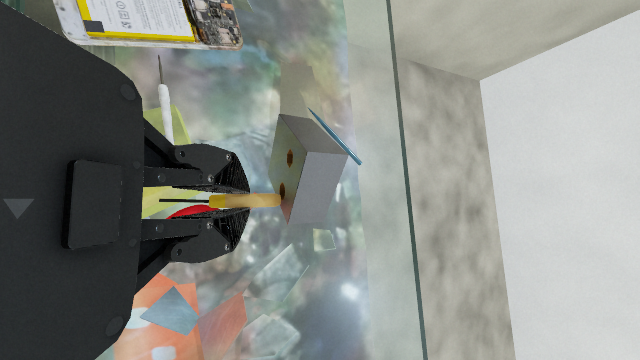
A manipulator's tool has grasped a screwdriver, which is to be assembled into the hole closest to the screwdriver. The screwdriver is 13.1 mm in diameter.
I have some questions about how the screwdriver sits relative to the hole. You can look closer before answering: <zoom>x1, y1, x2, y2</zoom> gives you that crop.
<zoom>220, 130, 320, 230</zoom>
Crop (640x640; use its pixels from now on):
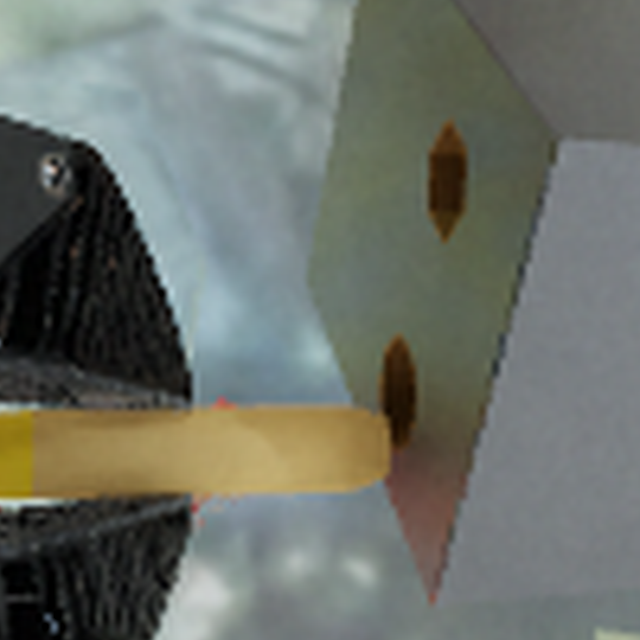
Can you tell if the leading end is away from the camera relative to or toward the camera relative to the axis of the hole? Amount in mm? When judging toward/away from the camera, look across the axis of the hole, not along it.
Unclear from this view: somewhere between 9.0 mm toward and 4.0 mm away. I'd look again from closer, or from another side.
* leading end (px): (381, 447)
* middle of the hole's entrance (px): (397, 393)
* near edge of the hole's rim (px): (415, 392)
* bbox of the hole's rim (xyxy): [381, 339, 415, 447]
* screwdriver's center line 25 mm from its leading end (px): (214, 451)
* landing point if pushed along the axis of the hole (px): (403, 447)
